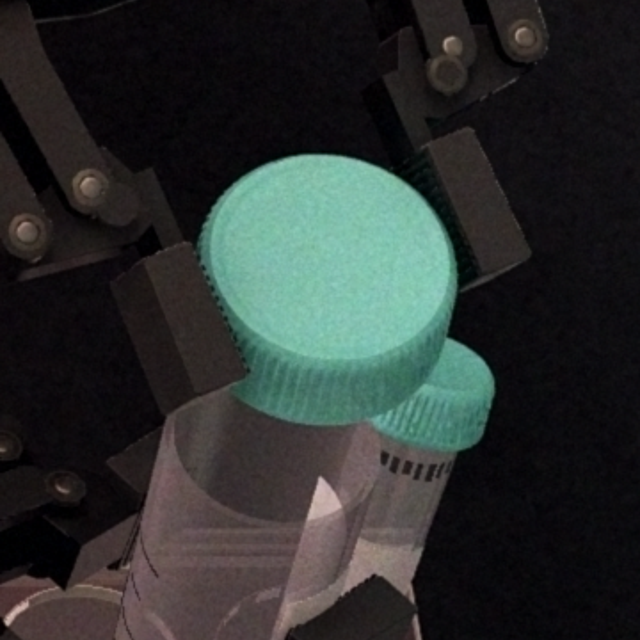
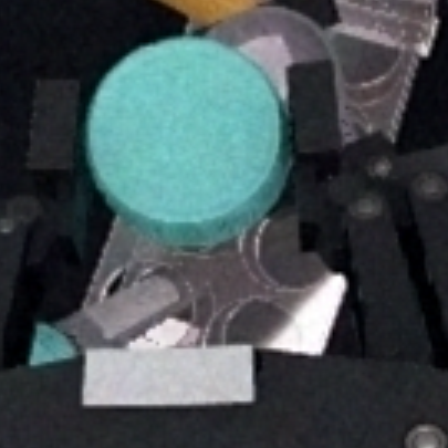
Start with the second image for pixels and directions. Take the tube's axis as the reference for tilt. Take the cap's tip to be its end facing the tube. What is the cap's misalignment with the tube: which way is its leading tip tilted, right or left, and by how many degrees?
Left, 6 degrees
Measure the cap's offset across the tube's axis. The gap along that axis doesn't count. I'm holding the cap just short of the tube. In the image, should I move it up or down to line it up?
up
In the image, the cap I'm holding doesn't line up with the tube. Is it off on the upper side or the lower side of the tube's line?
lower
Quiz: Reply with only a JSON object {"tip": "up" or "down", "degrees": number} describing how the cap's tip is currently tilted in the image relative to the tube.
{"tip": "down", "degrees": 6}
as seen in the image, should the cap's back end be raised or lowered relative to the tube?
it should be lowered.
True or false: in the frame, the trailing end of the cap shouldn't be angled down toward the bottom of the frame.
False
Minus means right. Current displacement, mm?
12.0 mm
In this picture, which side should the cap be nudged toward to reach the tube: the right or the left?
It should be nudged toward the right.
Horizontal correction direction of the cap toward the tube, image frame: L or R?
R
